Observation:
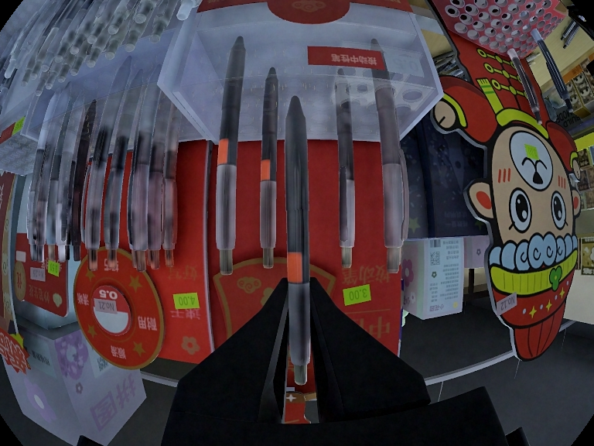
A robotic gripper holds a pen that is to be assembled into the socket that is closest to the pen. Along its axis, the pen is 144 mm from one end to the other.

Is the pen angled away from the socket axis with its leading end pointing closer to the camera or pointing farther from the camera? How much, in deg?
3° closer
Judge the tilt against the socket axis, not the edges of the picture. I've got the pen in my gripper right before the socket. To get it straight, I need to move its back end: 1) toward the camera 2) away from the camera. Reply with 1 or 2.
1
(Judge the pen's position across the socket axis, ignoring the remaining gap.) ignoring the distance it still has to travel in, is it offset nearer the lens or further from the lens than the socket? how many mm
nearer the lens, 5.5 mm
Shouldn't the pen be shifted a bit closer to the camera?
No
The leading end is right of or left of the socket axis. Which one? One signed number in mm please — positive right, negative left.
0.3
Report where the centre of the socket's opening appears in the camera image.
(294, 88)
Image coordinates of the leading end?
(294, 96)
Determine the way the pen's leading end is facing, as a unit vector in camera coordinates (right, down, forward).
[-0.02, -1.00, 0.05]
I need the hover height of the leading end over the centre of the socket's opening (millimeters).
9.7
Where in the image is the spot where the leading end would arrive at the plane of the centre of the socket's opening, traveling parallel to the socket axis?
(294, 82)
